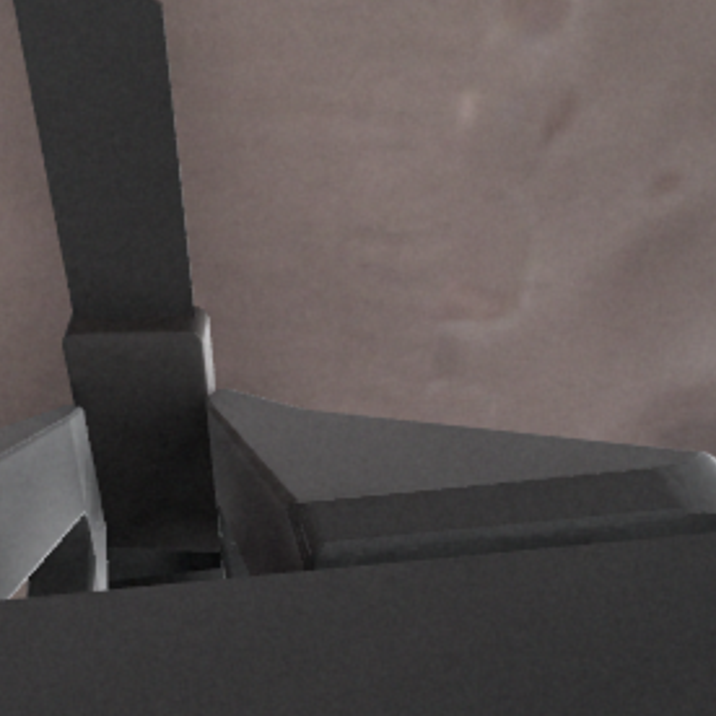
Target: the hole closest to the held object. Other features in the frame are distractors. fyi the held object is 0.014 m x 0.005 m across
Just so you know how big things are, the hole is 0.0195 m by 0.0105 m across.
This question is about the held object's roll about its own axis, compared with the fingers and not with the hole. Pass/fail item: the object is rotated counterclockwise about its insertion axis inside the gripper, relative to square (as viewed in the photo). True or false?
False
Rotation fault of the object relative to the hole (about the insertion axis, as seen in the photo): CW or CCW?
CW
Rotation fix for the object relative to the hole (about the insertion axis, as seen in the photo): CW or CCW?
CCW
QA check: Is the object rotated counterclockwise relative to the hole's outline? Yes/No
No
